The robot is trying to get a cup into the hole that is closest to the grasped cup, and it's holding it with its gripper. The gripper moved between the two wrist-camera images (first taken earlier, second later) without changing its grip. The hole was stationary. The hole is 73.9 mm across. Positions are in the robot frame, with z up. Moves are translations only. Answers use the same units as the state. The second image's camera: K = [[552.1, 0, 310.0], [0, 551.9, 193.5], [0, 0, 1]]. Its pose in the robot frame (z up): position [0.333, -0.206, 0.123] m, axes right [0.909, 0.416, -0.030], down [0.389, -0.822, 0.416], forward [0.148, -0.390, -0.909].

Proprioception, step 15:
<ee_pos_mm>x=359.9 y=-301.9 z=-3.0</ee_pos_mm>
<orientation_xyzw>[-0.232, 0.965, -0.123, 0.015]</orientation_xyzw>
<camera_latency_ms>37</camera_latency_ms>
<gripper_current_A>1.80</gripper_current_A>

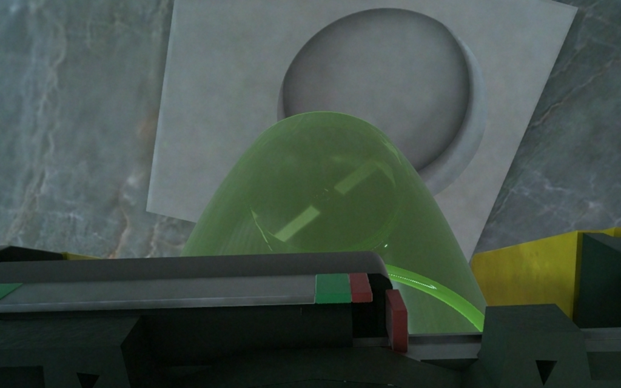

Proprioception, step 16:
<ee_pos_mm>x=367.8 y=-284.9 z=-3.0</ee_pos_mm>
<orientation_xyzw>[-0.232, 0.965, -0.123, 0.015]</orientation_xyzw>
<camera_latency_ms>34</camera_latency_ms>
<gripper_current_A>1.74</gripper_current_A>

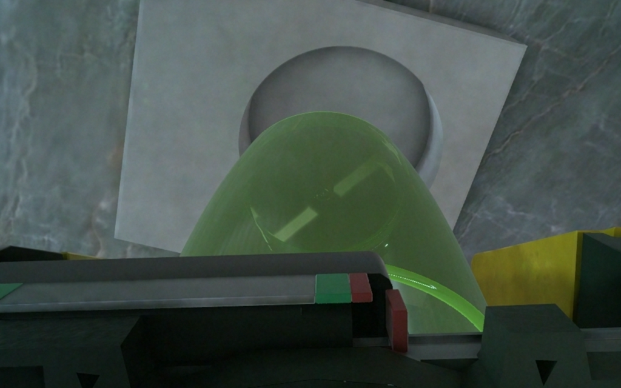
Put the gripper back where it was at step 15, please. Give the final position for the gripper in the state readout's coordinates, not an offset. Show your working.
Now at x=367.8 y=-284.9 z=-3.0
Move by x=-7.9 y=-17.0 z=0.0
x: 367.8 - 7.9 = 359.9
y: -284.9 - 17.0 = -301.9
z: -3.0 + 0.0 = -3.0
Final answer: x=359.9 y=-301.9 z=-3.0
